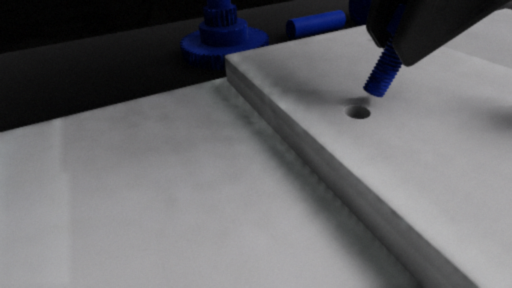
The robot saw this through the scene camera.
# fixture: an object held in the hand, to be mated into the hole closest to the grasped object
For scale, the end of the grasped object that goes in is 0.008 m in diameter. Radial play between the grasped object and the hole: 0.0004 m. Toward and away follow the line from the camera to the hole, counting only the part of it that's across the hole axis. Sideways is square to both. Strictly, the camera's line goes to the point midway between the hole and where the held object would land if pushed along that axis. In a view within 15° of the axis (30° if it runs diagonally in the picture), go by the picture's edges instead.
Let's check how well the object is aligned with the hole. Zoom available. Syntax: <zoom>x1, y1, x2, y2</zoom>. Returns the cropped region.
<zoom>320, 50, 420, 150</zoom>
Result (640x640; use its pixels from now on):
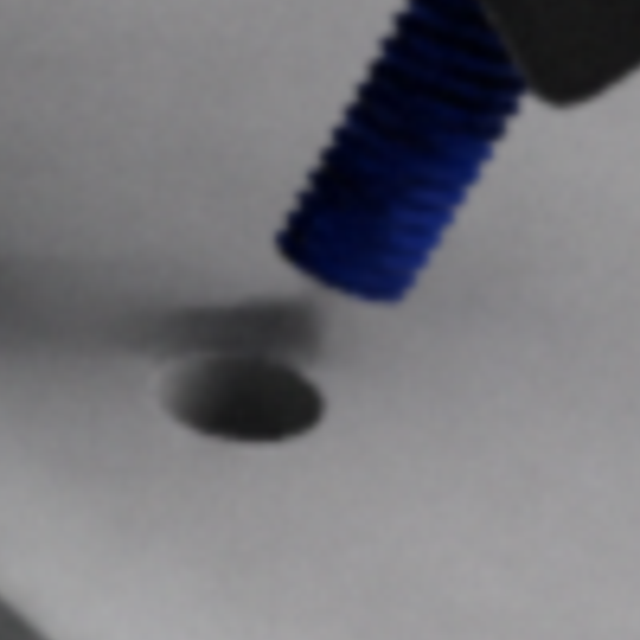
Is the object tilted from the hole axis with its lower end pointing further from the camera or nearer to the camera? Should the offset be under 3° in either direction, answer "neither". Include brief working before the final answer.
If it were straight, the object would be seen about 63° from end-on
It's seen about 73° from end-on
Its back end leans 73 - 63 = 10° further from the camera, so its lower end points nearer to the camera
=> Nearer
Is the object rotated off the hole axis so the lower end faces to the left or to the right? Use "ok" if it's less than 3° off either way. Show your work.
Lower end at (338, 270)
10 mm back along its center line: (432, 105)
If it were straight, that would be at (384, 103)
The difference has a component of 47.8 px to the right
At about 20.1 px/mm, that's 47.8 / 20.1 = 2.4 mm
Its back end leans asin(2.4 / 10) = 14° that way, so its lower end points to the left
=> Left
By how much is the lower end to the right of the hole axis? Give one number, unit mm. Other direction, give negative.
3.5
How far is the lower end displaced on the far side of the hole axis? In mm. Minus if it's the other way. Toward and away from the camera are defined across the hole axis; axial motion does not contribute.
7.9
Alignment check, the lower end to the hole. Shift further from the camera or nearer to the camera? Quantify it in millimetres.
Nearer, 7.9 mm
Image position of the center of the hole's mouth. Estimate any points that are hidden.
(237, 394)
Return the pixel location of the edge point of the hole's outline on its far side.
(248, 354)
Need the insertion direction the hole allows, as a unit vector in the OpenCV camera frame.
[0.03, 0.77, 0.64]
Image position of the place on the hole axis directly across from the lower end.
(254, 325)
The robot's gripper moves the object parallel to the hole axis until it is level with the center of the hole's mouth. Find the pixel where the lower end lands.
(319, 337)
